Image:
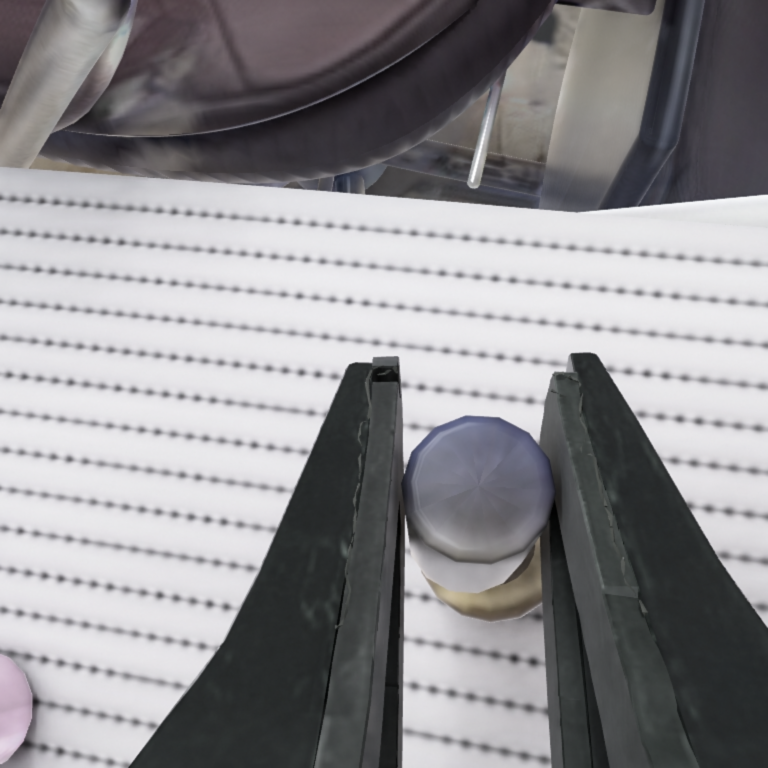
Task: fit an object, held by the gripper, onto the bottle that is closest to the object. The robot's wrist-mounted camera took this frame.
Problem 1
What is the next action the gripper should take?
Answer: Tilt the object's tail end 5° left and 4° down in the image, pivoting on its leading end. Shift the object 3 mm right and 1 mm down in the image. Then push it straight on.
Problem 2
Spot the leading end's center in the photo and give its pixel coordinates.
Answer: (467, 533)
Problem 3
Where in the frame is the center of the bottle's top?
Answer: (490, 540)
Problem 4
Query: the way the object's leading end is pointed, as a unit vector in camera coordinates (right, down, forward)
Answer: [0.07, 0.28, 0.96]
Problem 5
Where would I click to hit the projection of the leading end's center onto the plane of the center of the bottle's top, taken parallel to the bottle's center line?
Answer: (468, 534)
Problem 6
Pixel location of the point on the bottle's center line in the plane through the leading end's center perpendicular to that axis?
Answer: (490, 539)
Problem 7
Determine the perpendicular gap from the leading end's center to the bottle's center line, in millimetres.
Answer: 3 mm
